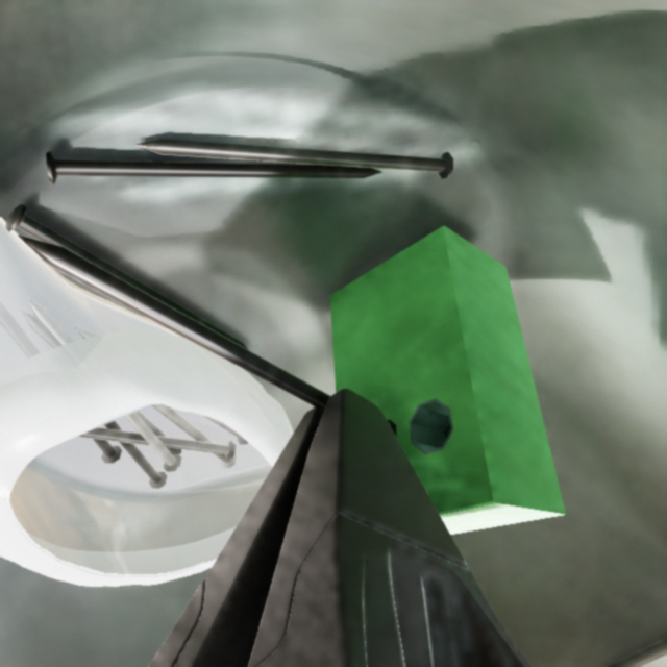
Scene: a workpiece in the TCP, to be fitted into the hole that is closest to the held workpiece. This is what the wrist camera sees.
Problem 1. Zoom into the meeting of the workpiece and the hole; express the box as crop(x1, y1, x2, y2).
crop(240, 310, 490, 560)
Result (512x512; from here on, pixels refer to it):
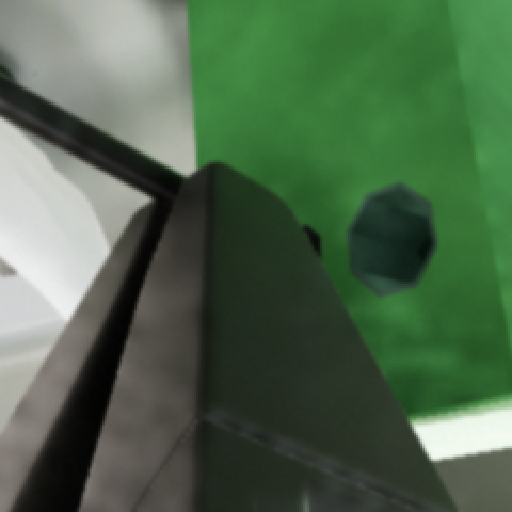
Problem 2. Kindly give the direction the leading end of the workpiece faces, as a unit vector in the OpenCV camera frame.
[0.72, 0.46, 0.52]
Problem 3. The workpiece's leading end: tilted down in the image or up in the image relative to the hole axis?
down
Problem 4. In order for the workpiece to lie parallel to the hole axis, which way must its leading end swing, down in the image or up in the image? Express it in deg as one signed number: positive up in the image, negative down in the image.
11
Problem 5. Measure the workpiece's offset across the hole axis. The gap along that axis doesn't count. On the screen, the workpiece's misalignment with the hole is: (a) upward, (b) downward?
(b) downward
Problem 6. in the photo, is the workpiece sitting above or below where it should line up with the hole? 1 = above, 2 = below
2
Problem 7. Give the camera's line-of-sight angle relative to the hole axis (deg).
39°
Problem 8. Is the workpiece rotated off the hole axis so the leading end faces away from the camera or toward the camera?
toward
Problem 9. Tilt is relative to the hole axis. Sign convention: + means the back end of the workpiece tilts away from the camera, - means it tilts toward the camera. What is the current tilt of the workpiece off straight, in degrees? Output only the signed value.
+4
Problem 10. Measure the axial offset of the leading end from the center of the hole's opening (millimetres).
13.3 mm
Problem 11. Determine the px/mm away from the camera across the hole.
7.3
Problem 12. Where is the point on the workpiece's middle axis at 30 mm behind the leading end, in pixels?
(72, 134)
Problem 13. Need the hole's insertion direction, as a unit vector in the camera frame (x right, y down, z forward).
[0.73, 0.28, 0.62]
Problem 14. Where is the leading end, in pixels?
(302, 259)
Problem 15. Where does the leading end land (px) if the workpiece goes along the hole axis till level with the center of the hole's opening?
(384, 279)
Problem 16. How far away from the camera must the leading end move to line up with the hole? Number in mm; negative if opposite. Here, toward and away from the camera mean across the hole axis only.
0.5
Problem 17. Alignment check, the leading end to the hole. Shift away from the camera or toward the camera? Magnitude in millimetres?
away, 0.5 mm
